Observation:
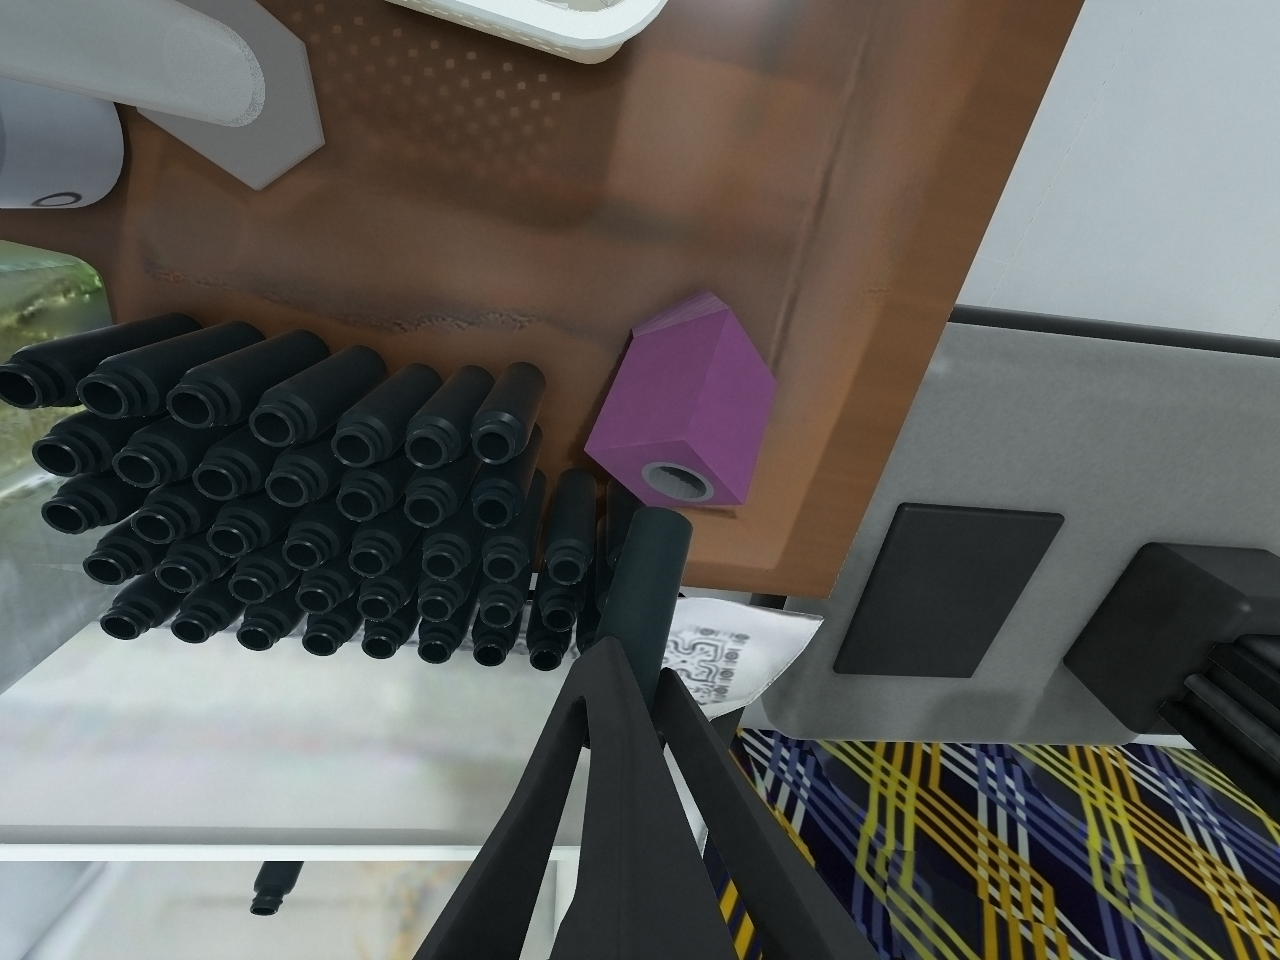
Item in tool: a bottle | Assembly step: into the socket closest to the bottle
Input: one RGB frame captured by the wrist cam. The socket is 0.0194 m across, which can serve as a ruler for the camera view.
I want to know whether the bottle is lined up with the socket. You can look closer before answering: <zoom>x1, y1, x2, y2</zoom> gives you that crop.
<zoom>530, 450, 790, 710</zoom>
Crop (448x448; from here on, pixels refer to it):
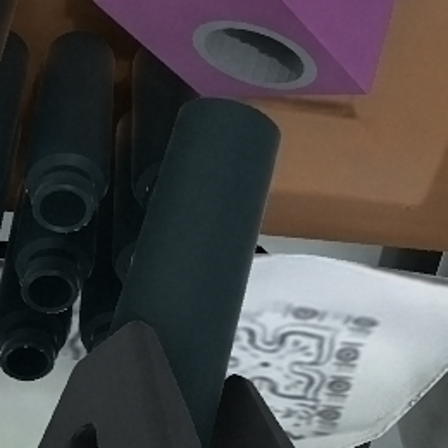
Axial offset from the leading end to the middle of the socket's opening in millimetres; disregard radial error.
15 mm
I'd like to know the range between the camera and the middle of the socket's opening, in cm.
16.3 cm
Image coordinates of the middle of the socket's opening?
(253, 56)
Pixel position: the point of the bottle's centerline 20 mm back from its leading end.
(201, 226)
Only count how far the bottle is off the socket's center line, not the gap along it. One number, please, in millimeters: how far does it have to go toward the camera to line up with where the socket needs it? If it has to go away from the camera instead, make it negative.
-3 mm
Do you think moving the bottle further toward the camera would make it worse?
Yes
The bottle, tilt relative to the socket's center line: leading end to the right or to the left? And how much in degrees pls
3 degrees left
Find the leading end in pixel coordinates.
(230, 123)
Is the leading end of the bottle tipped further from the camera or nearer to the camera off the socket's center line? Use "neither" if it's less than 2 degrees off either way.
Further
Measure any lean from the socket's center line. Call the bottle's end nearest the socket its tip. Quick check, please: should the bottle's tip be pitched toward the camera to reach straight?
Yes
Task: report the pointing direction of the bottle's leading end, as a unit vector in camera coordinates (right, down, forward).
[0.26, -0.80, 0.54]
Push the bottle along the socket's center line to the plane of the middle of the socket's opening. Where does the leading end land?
(255, 50)
